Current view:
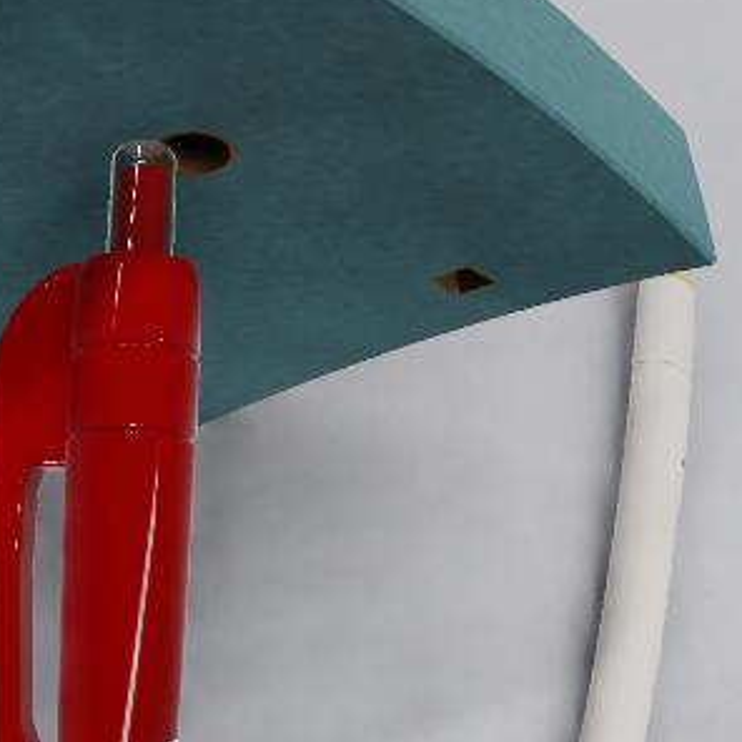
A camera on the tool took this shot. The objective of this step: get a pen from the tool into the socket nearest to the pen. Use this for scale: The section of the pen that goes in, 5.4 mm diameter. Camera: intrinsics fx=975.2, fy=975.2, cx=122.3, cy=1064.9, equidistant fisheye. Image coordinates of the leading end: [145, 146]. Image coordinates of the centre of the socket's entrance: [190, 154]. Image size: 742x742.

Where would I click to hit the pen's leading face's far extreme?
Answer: [147, 157]
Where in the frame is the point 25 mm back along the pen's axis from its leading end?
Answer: [133, 407]
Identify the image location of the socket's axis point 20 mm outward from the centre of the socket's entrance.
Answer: [206, 337]
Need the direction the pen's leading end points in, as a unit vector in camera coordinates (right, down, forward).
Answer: [0.04, -0.87, -0.50]
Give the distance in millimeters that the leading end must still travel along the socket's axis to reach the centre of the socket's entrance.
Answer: 1.6 mm
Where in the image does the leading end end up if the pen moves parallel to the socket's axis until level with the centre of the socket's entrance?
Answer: [143, 133]
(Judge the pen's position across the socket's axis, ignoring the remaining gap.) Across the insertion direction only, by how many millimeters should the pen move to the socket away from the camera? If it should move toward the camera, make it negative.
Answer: +4.0 mm
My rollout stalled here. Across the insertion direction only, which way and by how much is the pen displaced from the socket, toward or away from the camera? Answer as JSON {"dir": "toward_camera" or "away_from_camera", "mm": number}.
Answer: {"dir": "toward_camera", "mm": 4.0}
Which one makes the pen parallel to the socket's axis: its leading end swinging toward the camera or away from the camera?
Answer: Away
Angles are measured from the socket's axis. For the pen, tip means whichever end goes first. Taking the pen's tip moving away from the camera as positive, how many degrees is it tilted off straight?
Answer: -12°
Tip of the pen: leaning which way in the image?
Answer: Right
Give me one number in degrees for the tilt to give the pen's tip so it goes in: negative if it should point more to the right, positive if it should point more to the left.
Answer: +6°
